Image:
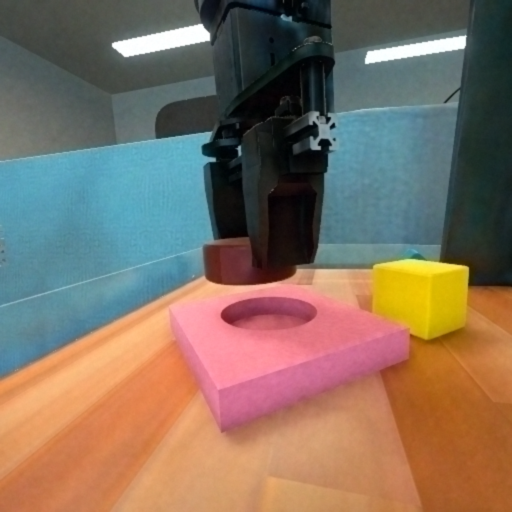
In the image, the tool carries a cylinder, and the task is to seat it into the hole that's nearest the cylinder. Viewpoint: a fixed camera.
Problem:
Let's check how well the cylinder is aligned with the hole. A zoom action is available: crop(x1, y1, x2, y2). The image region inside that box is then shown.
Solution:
crop(150, 170, 400, 420)
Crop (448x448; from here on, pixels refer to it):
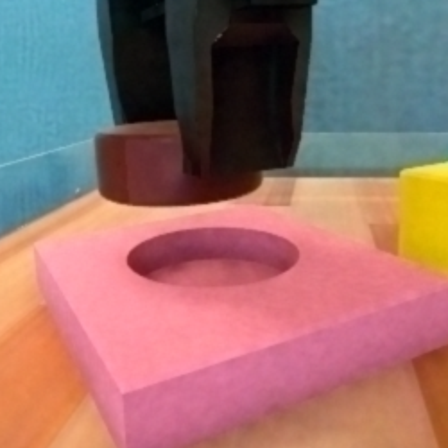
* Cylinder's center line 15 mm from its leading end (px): (177, 131)
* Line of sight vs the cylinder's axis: 78 degrees
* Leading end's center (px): (180, 189)
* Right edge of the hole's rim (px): (297, 248)
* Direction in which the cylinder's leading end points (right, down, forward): [0.06, 0.99, 0.14]
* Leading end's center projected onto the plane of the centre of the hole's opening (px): (183, 249)
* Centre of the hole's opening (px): (212, 252)
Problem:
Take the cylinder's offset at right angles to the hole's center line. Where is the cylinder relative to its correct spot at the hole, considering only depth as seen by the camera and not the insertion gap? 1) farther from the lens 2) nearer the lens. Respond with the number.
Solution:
1
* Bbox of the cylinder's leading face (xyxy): [99, 174, 262, 209]
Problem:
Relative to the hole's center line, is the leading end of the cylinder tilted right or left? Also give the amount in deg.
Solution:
Right, 1 degree
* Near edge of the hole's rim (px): (216, 287)
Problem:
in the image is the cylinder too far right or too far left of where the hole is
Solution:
too far left
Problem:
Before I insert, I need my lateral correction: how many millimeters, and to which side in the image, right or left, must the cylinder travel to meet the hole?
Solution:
7.4 mm, right
